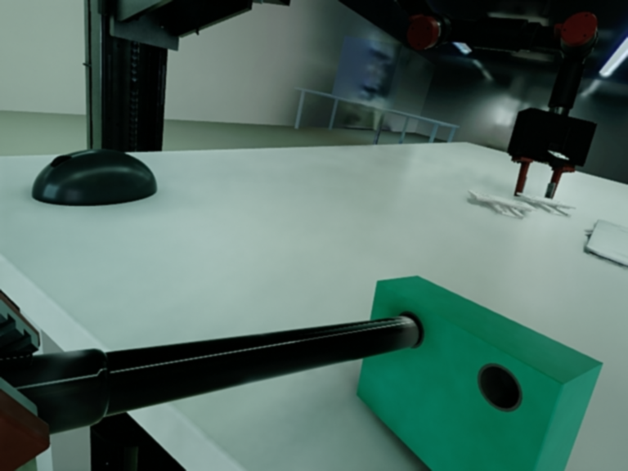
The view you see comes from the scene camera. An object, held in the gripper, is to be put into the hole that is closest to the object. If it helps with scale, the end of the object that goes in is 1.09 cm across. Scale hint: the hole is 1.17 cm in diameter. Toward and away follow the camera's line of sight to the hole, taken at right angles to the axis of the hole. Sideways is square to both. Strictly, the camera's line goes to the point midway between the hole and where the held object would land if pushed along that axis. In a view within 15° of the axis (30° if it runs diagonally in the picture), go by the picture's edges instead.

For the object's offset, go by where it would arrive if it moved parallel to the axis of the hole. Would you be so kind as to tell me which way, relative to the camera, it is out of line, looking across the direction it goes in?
Toward the camera
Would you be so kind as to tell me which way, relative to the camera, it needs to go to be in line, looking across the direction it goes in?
Away from the camera
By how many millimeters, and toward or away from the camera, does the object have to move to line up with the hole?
5.1 mm away from the camera.
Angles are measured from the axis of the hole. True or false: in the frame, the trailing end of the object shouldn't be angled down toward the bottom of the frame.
False
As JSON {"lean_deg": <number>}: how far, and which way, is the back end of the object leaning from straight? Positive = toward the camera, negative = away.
{"lean_deg": 10}
